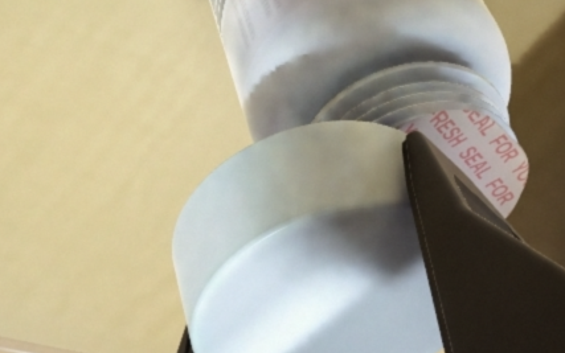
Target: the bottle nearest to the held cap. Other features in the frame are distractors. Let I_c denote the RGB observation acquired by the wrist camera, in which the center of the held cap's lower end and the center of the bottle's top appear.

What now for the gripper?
Shift the held cap 19.1 mm to the right and 13.0 mm away from the viewer. Then push it straight on.
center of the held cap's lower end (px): (313, 227)
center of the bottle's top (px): (428, 197)
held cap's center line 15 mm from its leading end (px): (338, 301)
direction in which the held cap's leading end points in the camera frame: [-0.25, -0.61, 0.76]
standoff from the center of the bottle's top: 8.1 mm
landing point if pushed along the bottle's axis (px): (301, 190)
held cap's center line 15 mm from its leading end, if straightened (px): (338, 301)
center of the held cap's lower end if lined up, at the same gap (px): (444, 232)
